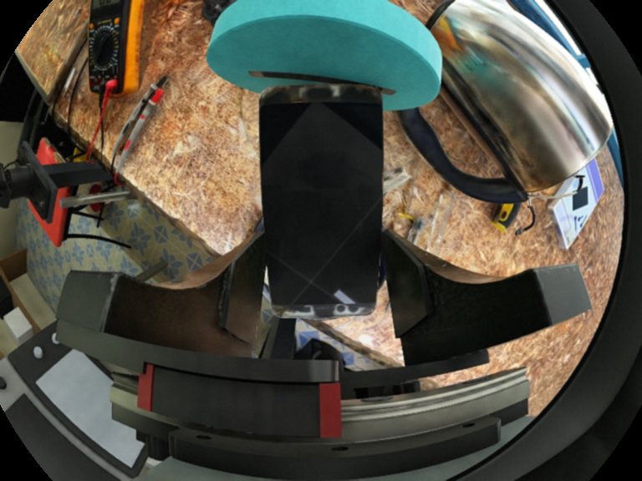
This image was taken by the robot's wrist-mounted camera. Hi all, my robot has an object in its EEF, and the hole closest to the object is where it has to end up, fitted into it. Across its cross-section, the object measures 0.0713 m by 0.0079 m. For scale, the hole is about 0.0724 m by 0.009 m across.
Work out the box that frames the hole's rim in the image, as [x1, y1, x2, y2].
[261, 72, 382, 91]
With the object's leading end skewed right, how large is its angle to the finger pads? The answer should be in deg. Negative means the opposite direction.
-0.1
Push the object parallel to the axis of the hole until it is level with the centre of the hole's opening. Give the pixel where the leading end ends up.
(321, 78)
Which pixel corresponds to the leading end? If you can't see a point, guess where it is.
(320, 85)
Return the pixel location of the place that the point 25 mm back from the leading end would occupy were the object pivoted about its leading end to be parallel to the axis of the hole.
(314, 124)
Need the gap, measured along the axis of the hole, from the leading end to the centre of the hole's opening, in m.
0.0048
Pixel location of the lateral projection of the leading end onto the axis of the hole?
(320, 86)
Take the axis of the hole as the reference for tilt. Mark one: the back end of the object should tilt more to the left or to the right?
left
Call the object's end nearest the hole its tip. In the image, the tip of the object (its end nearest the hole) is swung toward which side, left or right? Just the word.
left
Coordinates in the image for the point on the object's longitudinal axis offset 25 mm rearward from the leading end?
(321, 125)
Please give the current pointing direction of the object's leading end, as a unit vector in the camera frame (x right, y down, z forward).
[-0.02, -0.96, -0.28]
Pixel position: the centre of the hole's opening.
(321, 79)
